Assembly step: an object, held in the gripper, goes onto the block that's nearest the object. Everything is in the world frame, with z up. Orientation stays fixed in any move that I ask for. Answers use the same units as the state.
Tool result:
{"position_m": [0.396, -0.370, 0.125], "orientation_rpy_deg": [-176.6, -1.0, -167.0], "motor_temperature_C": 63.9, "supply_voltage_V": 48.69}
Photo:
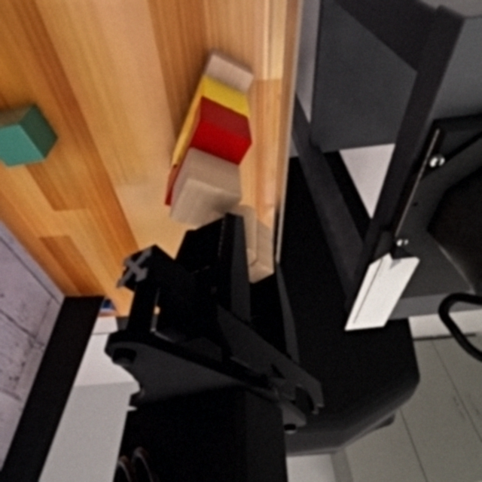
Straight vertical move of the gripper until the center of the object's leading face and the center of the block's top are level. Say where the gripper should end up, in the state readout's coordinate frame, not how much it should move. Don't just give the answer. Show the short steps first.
Now at [0.396, -0.370, 0.125]
Move by [0.000, 0.000, -0.010]
x: 0.396 + 0.000 = 0.396
y: -0.370 + 0.000 = -0.370
z: 0.125 - 0.010 = 0.115
Answer: [0.396, -0.370, 0.115]
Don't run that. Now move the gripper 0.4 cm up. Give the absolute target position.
[0.396, -0.370, 0.129]
